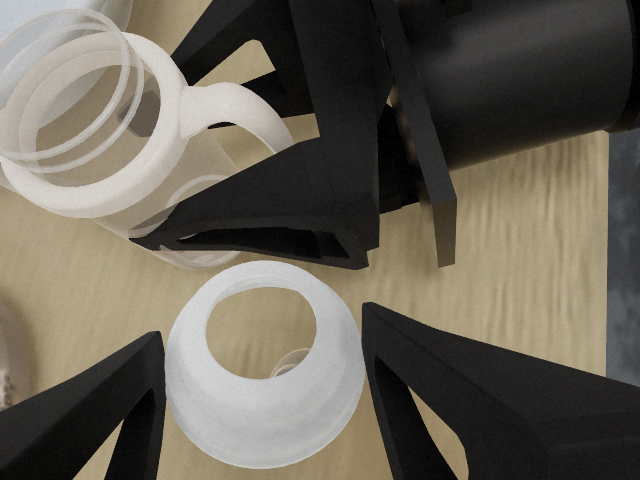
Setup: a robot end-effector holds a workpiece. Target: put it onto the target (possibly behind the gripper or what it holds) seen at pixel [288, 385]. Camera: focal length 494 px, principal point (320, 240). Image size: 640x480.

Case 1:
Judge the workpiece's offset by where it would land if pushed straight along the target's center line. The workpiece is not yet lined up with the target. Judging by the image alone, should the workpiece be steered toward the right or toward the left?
Toward the right

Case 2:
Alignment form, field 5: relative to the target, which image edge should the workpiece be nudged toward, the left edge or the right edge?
Right edge

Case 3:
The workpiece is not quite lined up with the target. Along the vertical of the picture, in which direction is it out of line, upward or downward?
Upward

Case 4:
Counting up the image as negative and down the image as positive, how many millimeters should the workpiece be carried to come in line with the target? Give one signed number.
+5.3 mm

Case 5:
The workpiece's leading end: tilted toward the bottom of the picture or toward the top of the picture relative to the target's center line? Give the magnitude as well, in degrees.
down, 17 deg

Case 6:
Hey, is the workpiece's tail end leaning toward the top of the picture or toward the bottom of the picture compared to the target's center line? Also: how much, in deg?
up, 17 deg

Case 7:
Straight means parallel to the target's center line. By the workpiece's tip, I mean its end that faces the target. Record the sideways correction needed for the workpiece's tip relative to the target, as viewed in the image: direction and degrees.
Right, 12°

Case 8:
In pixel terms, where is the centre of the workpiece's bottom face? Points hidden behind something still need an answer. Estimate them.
(266, 363)

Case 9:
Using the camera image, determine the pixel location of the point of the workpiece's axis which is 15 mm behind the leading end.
(263, 340)

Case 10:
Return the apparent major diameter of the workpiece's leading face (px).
200 px

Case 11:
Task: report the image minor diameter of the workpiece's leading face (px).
188 px

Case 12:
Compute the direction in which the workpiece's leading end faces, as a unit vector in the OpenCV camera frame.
[-0.04, 0.57, 0.82]

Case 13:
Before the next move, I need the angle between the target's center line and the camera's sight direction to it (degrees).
14 deg

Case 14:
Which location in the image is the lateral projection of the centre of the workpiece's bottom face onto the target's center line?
(276, 384)

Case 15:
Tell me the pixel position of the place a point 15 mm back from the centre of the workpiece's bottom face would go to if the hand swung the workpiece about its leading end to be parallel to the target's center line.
(248, 359)

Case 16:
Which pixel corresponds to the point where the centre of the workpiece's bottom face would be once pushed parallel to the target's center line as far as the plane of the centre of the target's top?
(278, 366)
